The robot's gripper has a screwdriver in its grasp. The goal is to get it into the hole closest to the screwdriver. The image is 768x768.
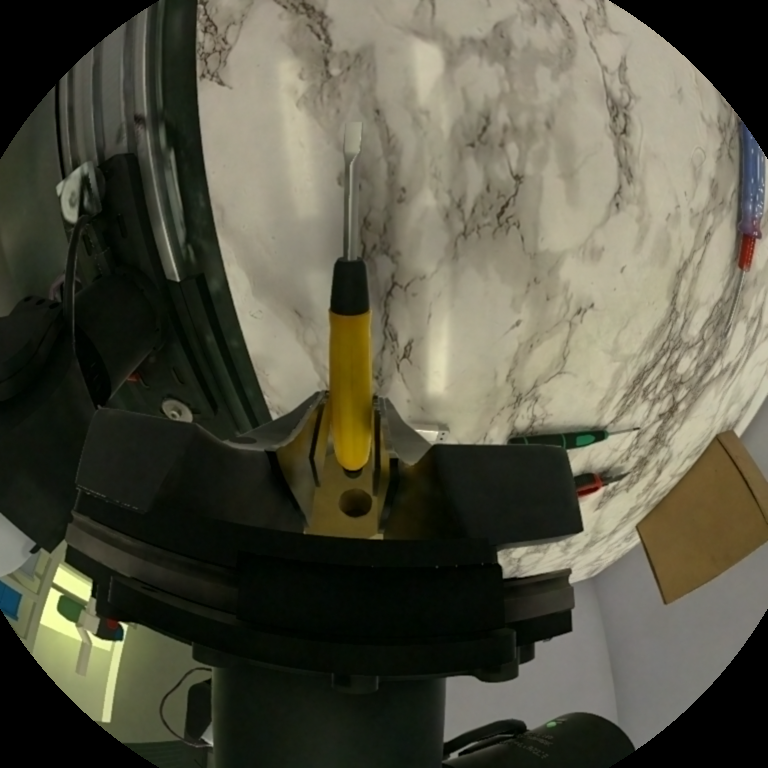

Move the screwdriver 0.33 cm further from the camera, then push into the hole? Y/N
No. That move goes the wrong way. Move the screwdriver 0.33 cm nearer to the camera. Then push it straight in.
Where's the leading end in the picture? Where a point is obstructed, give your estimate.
(353, 473)
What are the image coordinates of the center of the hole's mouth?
(355, 502)
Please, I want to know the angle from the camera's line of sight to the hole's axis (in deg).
29°
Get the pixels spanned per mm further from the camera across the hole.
1.3
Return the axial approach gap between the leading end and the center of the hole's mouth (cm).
2.95 cm
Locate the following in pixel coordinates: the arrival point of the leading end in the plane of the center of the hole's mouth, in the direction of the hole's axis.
(354, 498)
